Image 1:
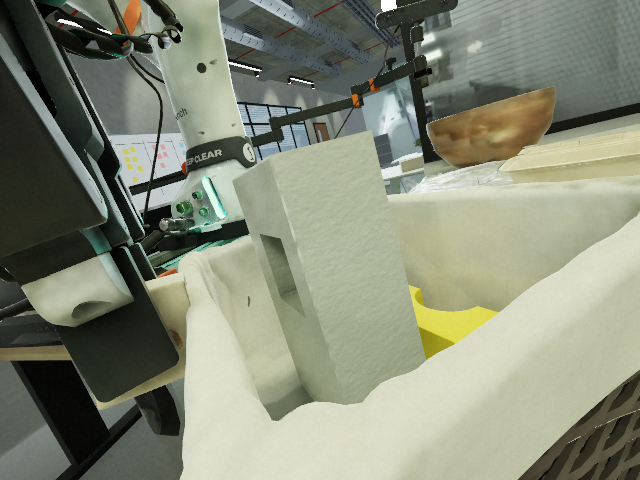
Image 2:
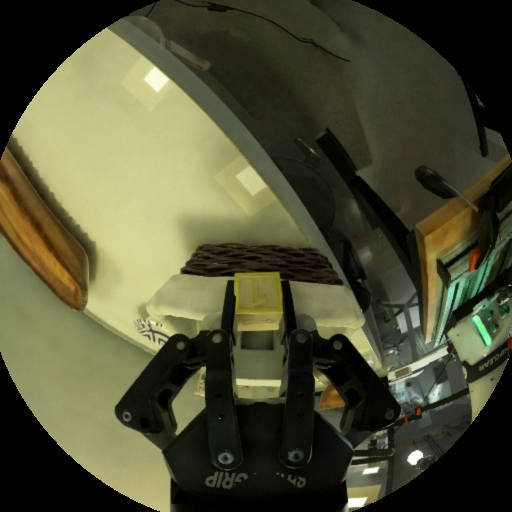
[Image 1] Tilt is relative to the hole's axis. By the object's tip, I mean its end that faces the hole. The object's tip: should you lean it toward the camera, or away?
toward

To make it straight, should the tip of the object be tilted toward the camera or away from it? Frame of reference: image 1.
The tip should be tilted 2° toward the camera.

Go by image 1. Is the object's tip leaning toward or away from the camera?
It's leaning away from the camera.

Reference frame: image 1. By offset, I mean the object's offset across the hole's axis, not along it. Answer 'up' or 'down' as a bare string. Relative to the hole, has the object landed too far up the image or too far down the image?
down

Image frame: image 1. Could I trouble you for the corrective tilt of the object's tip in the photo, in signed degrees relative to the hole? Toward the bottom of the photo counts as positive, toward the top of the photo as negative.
-5°
